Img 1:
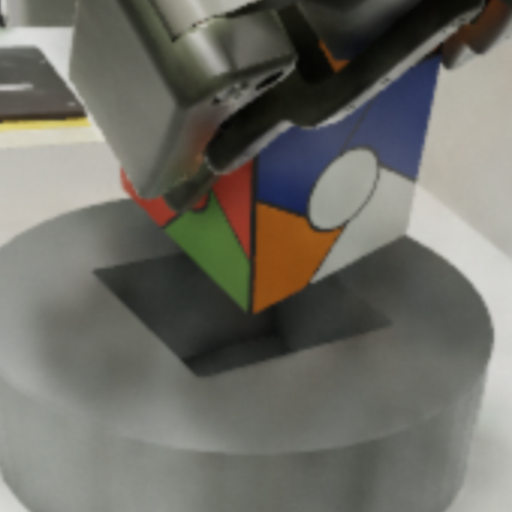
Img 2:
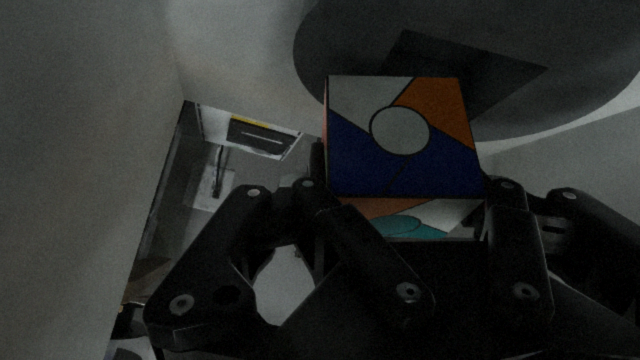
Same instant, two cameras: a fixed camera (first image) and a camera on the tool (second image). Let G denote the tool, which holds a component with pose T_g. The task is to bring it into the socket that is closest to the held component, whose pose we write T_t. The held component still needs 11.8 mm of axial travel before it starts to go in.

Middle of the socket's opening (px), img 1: [243, 297]
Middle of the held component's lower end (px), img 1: [267, 212]
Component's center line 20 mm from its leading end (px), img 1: [269, 152]
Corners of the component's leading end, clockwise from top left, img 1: [119, 188], [281, 120], [408, 234], [250, 318]
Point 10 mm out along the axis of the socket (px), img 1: [243, 263]
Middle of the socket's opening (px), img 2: [440, 85]
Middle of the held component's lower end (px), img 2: [380, 116]
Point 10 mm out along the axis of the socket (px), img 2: [438, 105]
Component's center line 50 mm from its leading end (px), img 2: [389, 209]
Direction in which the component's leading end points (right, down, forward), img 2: [0.00, -0.89, 0.46]
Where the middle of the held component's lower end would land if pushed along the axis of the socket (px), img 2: [383, 95]
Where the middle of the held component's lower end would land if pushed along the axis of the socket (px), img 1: [266, 251]

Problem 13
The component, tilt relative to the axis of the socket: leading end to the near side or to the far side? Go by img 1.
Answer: Far side

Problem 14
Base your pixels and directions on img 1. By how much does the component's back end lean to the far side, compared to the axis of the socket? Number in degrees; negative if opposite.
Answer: -17.5

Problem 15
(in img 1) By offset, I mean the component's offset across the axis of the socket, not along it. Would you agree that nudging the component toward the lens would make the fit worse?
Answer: No

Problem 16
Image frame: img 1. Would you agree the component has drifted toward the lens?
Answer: No

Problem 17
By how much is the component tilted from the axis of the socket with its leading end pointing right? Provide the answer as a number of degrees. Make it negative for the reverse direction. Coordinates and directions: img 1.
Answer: -0.6

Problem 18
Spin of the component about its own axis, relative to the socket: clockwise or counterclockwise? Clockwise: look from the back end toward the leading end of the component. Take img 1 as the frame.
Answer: Counterclockwise

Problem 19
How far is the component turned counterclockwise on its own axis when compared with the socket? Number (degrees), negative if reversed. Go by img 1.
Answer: 7.5
